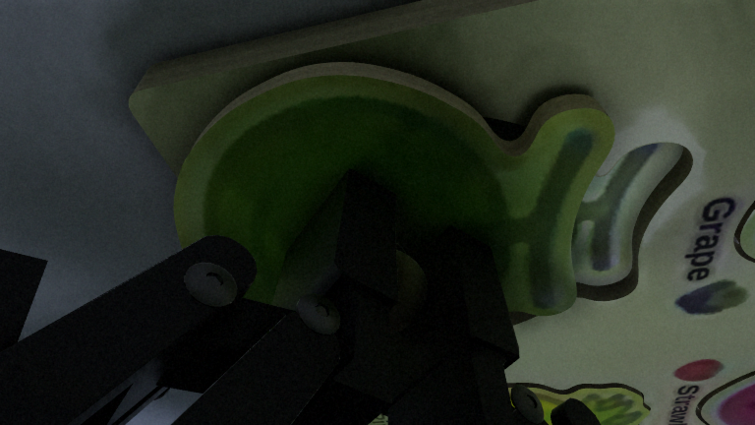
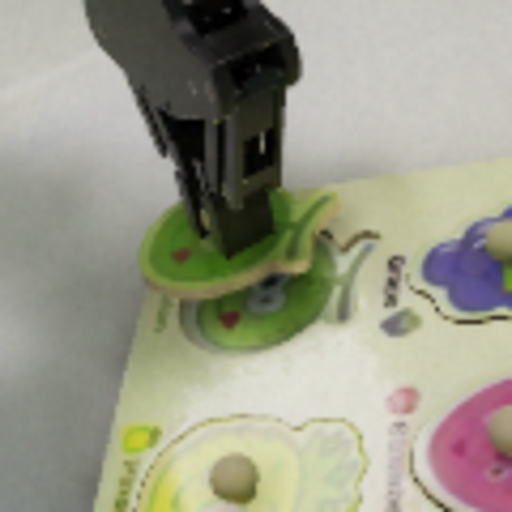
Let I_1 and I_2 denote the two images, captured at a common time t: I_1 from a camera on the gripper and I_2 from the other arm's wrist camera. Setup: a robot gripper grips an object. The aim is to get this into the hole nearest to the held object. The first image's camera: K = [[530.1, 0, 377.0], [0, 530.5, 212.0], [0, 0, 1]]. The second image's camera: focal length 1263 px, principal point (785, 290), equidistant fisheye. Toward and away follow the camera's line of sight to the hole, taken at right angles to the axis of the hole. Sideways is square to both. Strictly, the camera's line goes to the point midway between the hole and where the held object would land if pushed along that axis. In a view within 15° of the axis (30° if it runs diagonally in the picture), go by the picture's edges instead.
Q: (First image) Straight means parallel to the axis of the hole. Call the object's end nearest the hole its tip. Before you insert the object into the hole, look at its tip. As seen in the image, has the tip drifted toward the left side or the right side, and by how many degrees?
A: The left side, 1.9 degrees
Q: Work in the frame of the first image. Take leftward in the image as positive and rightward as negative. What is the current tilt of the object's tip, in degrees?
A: 1.9°
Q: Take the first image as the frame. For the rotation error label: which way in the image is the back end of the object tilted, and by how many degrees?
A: Right, 1.9°
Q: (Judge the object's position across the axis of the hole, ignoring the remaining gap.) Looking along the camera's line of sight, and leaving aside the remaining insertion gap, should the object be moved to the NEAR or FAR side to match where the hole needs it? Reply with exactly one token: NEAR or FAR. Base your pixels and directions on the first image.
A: FAR
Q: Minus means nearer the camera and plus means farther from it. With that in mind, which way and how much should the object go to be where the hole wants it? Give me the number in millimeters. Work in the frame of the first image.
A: +12 mm
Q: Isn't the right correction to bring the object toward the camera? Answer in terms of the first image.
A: No
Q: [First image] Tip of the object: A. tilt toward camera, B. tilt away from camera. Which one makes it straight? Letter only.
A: A
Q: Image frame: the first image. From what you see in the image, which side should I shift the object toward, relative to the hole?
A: The right
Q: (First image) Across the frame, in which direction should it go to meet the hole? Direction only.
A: right
